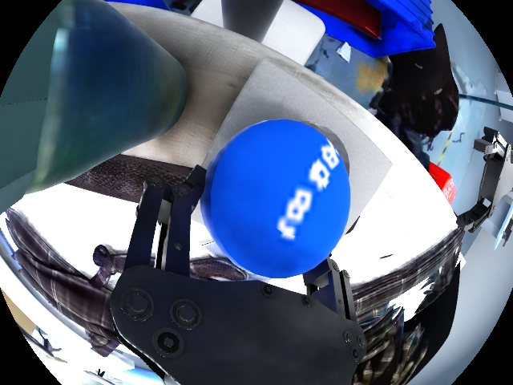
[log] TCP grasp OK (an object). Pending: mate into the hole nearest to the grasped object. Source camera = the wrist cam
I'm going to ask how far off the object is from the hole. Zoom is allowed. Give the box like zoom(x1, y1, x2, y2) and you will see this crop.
zoom(120, 0, 400, 280)
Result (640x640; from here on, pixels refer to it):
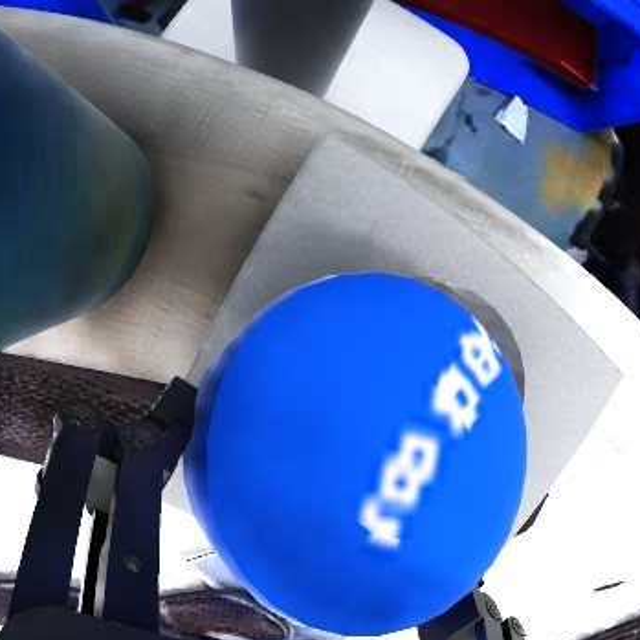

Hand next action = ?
Swing the object's back end 14° left and 22° down in the image, pivoting on its leading end. Shift the object 27.0 mm right and 3.2 mm up in the image. Then slide it straight in.
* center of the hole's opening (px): (414, 409)
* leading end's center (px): (337, 455)
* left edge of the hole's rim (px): (281, 414)
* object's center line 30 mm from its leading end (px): (405, 462)
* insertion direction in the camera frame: [-0.13, -0.41, 0.90]
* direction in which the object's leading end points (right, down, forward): [-0.35, -0.01, 0.94]
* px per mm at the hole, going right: 3.1
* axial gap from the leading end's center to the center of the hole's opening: 20.9 mm
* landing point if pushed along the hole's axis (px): (323, 423)
